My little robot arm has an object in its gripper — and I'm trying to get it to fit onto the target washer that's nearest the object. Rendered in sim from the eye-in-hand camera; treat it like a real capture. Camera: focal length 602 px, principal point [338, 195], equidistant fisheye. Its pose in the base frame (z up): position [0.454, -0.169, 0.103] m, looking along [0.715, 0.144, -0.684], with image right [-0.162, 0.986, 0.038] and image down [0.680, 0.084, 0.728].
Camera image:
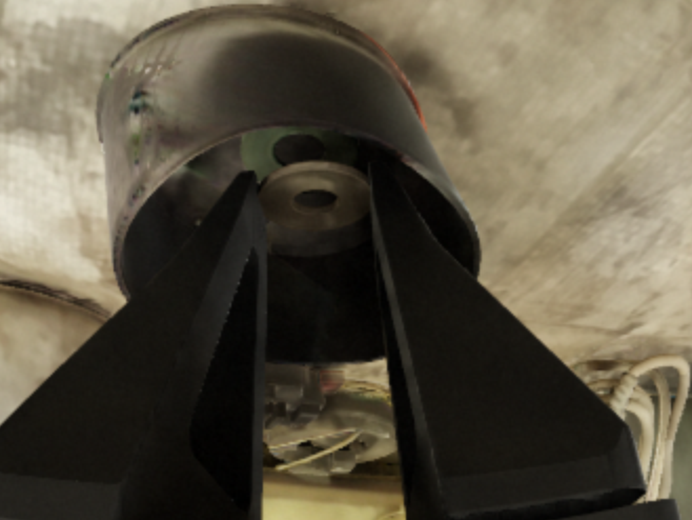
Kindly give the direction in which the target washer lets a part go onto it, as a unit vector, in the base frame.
[0.00, 0.00, -1.00]
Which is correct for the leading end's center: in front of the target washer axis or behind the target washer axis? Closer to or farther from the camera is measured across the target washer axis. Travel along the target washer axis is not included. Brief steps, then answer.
Leading end at [315, 194], target washer at [300, 153]
Gap along the axis ≈ 14.9 mm
Pushed straight on, it lands at [314, 144]
Its miss has a component of 8.4 px toward the viewer
Scale that way ≈ 3.38 px/mm
Offset = 8.4 / 3.38 = 2.5 mm
Answer: in front
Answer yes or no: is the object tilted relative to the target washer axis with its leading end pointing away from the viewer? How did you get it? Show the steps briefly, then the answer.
If it were straight, the object would be seen about 47° from end-on
It's seen about 58° from end-on
Its back end leans 58 - 47 = 11° away from the viewer, so its leading end points toward the viewer
Answer: no
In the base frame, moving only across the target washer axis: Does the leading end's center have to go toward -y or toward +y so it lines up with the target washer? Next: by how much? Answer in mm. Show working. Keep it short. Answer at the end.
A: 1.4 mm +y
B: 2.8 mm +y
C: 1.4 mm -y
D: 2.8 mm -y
Move to the right ≈ -3.2 mm, along [-0.13, 0.99, 0.00]
Move away from the viewer ≈ 2.5 mm, along [0.99, 0.13, 0.00]
y: -3.2 × 0.99 + 2.5 × 0.13 = -2.8 mm
Answer: D
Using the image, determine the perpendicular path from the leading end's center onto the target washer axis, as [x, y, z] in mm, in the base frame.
[2.9, -2.9, 0.0]
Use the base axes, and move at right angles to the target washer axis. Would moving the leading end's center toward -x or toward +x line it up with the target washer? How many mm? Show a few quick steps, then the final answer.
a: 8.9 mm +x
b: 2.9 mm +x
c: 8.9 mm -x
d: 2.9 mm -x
Move to the right ≈ -3.2 mm, along [-0.13, 0.99, 0.00]
Move away from the viewer ≈ 2.5 mm, along [0.99, 0.13, 0.00]
x: -3.2 × -0.13 + 2.5 × 0.99 = 2.9 mm
Answer: b
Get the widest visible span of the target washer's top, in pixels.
119 px
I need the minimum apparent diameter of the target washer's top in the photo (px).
88 px
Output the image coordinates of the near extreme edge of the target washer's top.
[299, 105]
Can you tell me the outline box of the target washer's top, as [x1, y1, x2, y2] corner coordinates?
[240, 106, 359, 194]
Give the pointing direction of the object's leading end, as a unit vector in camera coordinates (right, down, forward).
[-0.04, -0.85, 0.53]
